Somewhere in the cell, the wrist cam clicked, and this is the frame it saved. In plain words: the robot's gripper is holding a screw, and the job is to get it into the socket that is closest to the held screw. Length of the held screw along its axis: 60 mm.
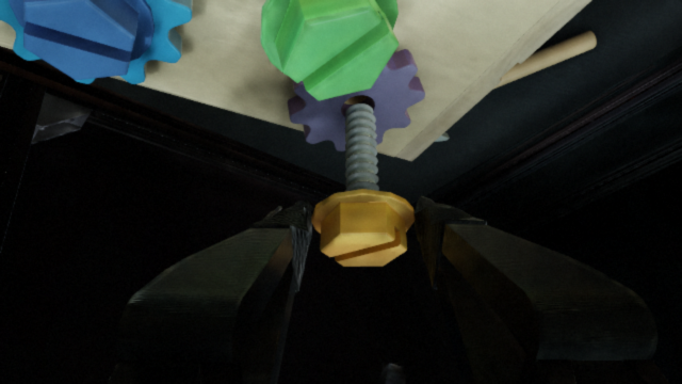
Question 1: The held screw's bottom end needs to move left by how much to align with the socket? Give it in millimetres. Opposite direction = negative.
0.1
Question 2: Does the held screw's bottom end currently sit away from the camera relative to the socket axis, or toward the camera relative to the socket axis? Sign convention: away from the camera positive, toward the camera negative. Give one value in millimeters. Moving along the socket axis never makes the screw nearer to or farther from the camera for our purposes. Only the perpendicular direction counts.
0.5
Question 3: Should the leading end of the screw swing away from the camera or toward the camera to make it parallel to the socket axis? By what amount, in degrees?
Toward, 3°
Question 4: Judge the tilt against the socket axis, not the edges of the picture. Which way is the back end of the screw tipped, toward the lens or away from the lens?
Toward the lens
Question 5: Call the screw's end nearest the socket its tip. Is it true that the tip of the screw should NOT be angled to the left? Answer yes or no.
no
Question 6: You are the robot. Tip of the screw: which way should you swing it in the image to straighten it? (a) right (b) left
b
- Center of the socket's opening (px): (358, 108)
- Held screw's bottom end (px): (359, 112)
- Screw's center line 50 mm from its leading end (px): (361, 224)
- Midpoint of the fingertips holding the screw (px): (361, 206)
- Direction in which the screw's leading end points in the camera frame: [0.01, -0.84, 0.55]
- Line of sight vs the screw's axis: 46°
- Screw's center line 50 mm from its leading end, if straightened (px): (390, 223)
